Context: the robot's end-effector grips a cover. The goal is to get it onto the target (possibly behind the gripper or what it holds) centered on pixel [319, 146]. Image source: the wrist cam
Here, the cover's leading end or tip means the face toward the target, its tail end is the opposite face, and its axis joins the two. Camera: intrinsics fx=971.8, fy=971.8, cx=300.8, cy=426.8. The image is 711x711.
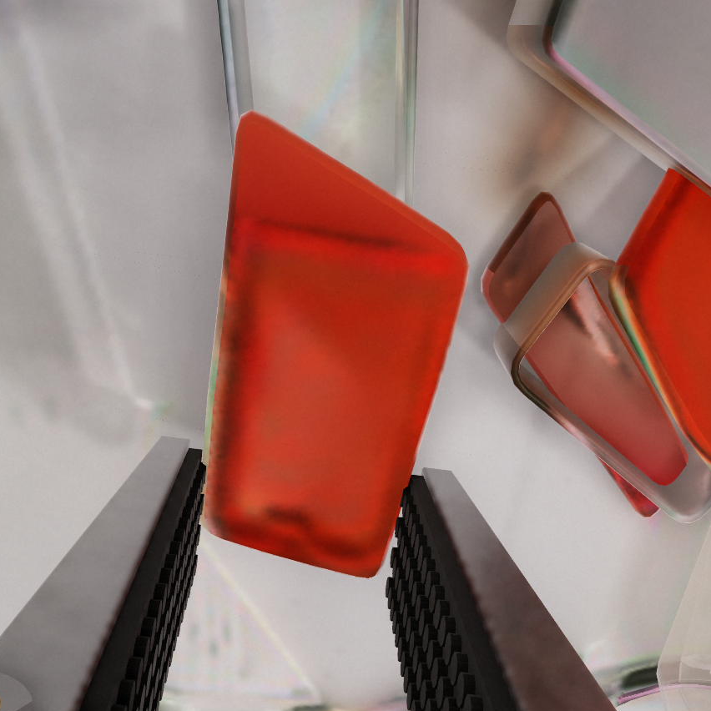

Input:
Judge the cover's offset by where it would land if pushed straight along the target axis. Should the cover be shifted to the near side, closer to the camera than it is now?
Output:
Yes

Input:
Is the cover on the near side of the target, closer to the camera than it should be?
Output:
No

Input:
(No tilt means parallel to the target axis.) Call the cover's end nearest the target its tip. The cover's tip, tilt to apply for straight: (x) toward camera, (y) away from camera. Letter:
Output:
y

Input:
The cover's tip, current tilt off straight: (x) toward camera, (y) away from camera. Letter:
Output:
x

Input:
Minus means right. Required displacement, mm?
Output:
2.1 mm

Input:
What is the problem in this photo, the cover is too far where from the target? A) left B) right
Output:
B
